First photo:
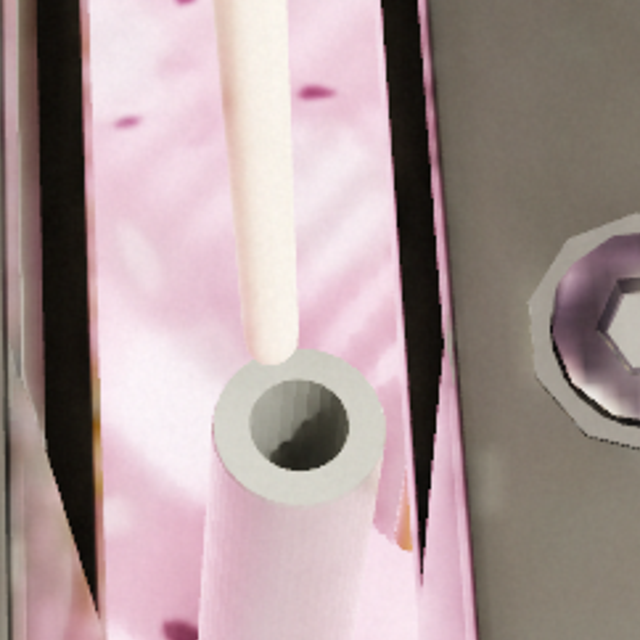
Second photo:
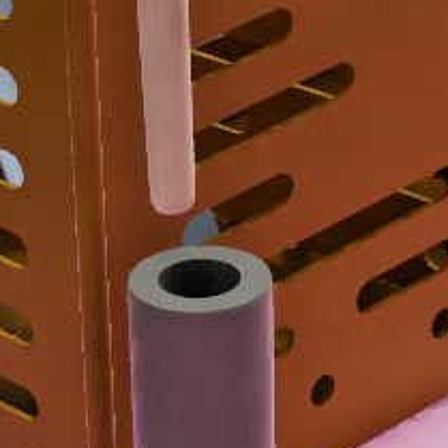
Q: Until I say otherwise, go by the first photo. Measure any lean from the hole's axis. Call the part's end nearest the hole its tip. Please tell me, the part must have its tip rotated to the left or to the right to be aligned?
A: To the left.
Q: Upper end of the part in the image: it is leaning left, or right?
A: left
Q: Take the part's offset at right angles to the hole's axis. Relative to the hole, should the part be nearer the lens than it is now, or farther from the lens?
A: Nearer
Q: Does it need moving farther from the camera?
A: No.
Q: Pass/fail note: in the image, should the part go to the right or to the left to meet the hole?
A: To the right
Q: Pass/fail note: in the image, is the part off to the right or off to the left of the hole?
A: Off to the left
